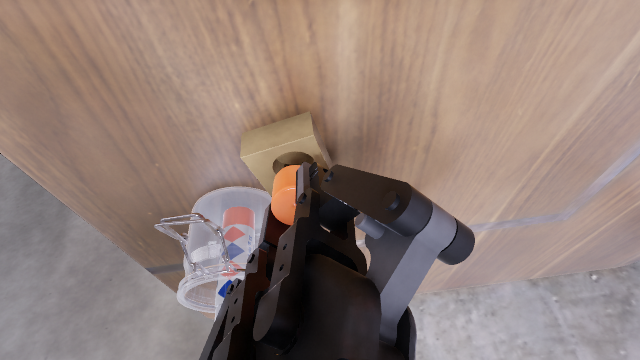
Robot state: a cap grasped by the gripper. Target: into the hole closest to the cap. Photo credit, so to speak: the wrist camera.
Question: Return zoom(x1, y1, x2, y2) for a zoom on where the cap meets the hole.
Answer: zoom(220, 110, 360, 250)
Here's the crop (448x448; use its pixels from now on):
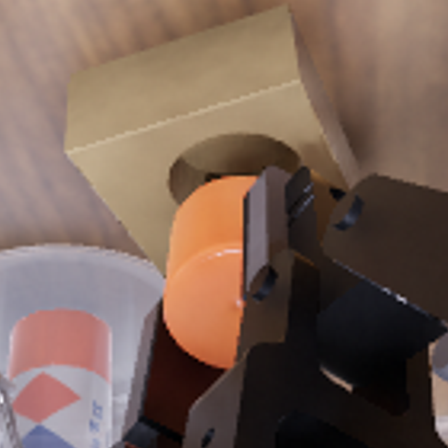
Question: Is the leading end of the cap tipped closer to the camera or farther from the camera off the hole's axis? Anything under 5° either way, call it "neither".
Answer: Farther
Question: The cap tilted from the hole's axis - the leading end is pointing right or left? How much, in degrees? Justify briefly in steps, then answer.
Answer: Leading end at [242, 238]
20 mm back along its center line: [241, 296]
If it were straight, that would be at [249, 324]
The difference has a component of 6.0 px left
At about 5.61 px/mm, that's 6.0 / 5.61 = 1.1 mm
Its tail end leans asin(1.1 / 20) = 3° that way, so its leading end points right
Final answer: 3° right
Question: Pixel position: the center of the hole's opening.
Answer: [237, 181]
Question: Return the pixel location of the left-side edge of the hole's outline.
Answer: [168, 186]
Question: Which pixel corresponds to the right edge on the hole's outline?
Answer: [306, 175]
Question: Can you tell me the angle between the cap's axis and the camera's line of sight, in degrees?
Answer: 31
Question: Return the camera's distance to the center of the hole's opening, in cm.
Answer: 20.0 cm
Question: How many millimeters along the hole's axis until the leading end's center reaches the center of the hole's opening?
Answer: 15.1 mm
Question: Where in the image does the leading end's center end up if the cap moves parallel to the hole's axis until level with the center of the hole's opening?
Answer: [237, 180]
